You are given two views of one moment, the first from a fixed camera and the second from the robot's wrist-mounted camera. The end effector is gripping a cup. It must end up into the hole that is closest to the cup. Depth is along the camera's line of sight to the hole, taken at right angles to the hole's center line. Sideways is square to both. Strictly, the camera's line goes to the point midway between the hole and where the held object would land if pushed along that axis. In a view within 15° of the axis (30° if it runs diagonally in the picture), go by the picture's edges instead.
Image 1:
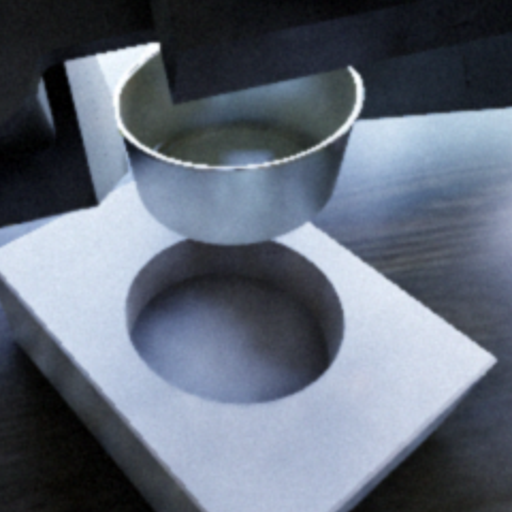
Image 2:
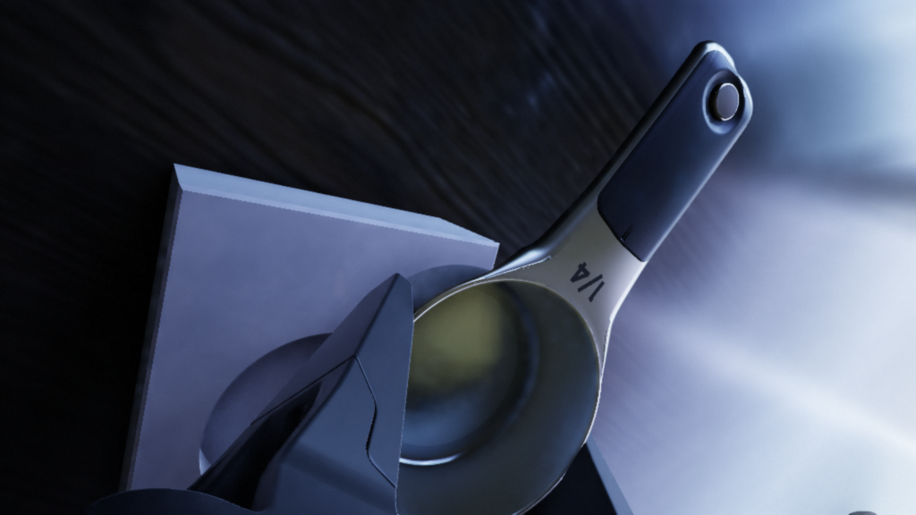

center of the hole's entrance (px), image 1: (234, 308)
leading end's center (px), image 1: (234, 178)
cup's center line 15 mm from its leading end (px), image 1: (234, 129)
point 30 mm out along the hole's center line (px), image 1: (248, 221)
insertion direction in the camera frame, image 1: [-0.02, 0.56, 0.83]
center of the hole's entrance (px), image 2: (320, 434)
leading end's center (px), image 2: (444, 366)
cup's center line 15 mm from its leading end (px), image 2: (470, 390)
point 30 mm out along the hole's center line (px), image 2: (357, 510)
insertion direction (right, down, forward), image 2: [-0.49, -0.26, 0.83]
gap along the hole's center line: 14.0 mm
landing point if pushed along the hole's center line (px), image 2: (421, 344)
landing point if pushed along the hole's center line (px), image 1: (230, 217)
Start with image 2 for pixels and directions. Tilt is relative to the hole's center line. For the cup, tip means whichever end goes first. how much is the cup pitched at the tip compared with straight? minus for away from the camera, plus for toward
-6°
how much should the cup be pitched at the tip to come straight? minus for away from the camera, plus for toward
+6°
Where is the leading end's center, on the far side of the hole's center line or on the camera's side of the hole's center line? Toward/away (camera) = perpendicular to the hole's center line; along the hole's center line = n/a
camera's side
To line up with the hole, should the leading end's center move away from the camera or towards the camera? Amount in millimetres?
2.9 mm away
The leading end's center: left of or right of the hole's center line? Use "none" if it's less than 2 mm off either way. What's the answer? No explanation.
right
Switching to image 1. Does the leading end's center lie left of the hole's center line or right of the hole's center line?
left
